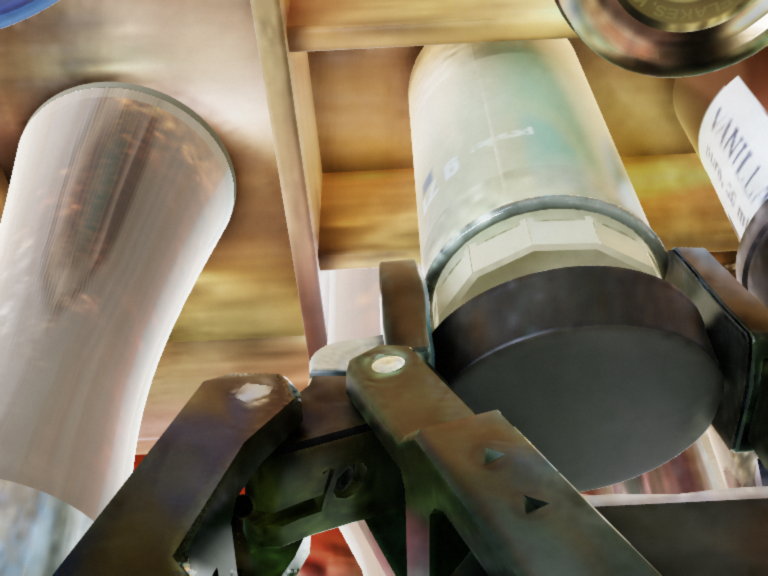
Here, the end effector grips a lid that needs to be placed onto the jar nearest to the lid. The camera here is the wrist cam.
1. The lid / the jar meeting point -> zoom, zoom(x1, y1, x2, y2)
zoom(300, 120, 700, 520)
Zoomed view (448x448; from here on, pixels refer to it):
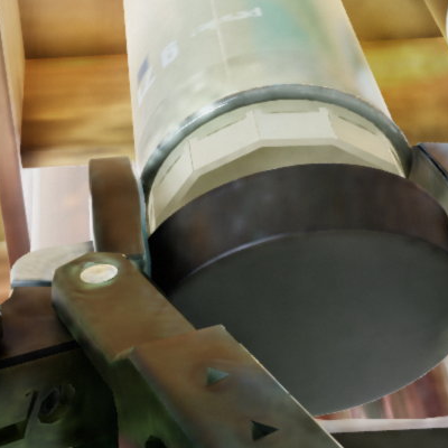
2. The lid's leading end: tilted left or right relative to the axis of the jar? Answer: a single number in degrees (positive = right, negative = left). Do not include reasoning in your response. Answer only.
0
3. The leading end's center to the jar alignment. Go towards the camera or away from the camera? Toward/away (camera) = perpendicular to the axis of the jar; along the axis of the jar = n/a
Away
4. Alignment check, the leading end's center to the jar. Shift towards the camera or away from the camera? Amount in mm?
Away, 3 mm
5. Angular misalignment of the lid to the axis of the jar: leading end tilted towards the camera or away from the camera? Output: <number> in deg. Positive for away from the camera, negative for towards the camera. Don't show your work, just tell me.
-8
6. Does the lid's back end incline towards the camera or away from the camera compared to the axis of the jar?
Away
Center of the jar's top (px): (284, 242)
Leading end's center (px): (289, 273)
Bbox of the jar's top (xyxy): [153, 137, 417, 331]
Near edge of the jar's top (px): (259, 139)
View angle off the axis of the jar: 44°
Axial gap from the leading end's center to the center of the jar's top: 10 mm
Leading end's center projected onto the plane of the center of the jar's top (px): (279, 231)
